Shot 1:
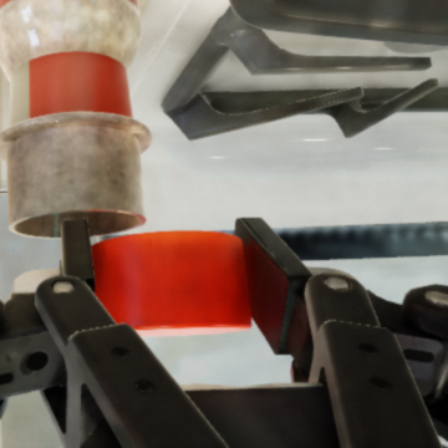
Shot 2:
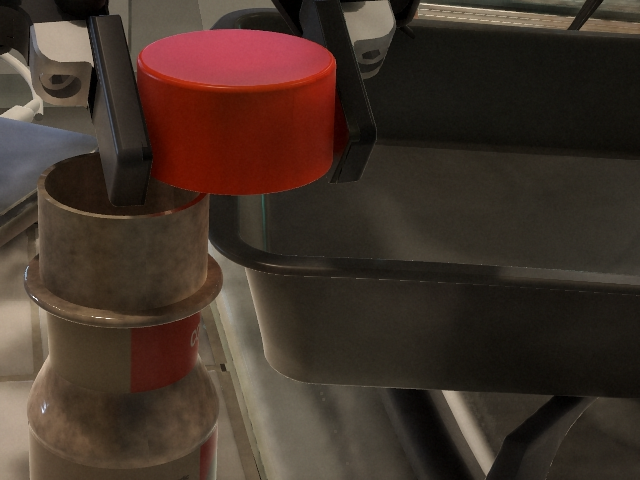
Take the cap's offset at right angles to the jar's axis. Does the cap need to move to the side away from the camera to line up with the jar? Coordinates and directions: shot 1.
No
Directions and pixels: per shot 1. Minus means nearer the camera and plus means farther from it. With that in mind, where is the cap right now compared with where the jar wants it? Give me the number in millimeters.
+8.0 mm
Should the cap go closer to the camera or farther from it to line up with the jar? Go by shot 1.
Closer
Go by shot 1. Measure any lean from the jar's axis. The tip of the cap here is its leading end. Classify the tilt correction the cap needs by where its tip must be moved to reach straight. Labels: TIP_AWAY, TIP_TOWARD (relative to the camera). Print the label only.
TIP_TOWARD
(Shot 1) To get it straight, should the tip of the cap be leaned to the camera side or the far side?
Lean it 2° to the camera side.
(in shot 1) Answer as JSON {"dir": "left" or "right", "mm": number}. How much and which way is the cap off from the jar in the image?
{"dir": "right", "mm": 23.0}
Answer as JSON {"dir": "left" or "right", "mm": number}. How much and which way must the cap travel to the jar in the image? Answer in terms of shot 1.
{"dir": "left", "mm": 23.0}
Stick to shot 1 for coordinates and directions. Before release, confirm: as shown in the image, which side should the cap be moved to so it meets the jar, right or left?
Left
